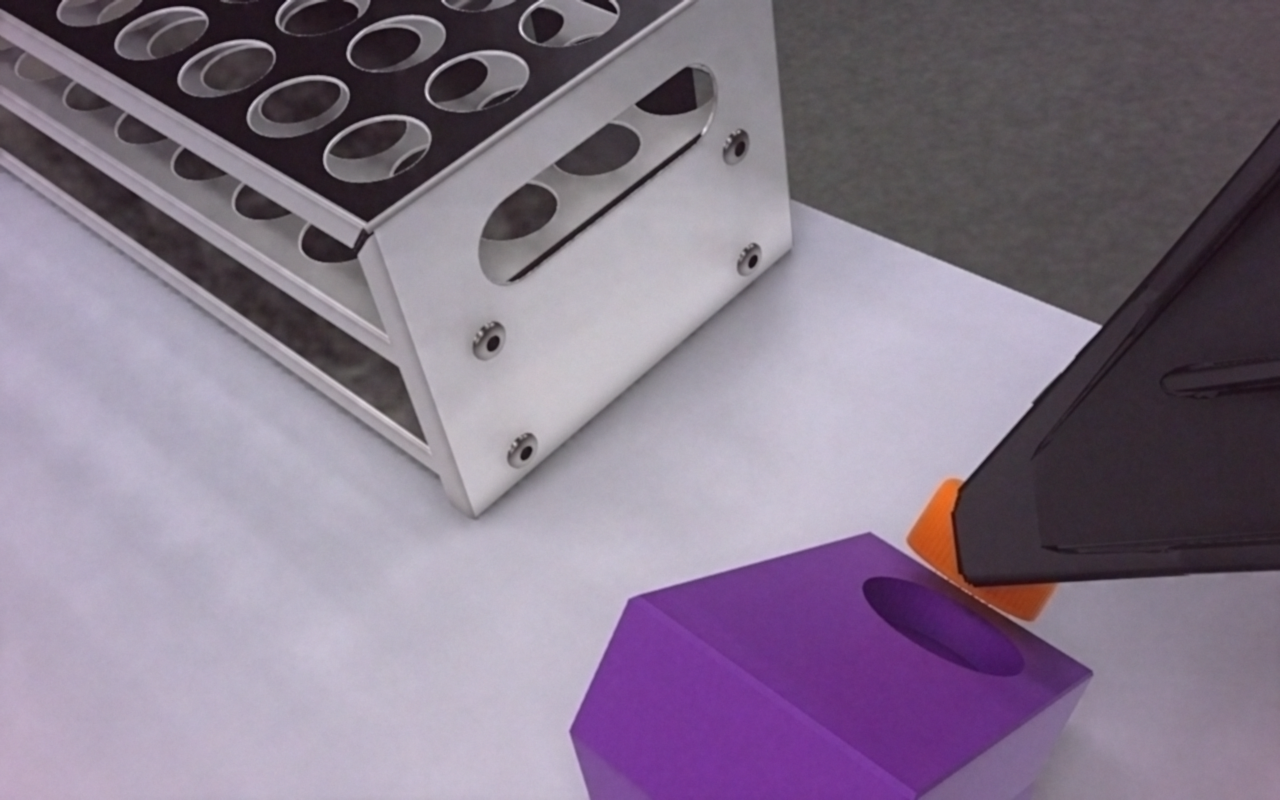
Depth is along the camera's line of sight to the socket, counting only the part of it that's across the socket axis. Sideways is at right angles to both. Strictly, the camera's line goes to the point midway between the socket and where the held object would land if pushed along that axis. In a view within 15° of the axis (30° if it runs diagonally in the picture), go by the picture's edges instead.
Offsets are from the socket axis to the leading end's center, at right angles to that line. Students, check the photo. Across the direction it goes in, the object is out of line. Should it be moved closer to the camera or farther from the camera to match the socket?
Closer
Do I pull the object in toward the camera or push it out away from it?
Pull it in toward the camera, 10.6 mm.
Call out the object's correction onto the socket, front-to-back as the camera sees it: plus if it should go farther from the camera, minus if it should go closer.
-10.6 mm
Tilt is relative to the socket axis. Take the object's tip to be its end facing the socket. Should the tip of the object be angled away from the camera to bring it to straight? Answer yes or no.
yes
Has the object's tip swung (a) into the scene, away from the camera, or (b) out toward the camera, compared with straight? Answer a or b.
b
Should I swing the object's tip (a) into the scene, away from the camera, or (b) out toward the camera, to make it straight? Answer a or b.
a
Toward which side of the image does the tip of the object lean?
Left
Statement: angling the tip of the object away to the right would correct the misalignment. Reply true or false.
true
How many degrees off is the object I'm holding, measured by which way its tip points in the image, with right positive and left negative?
-4.8°
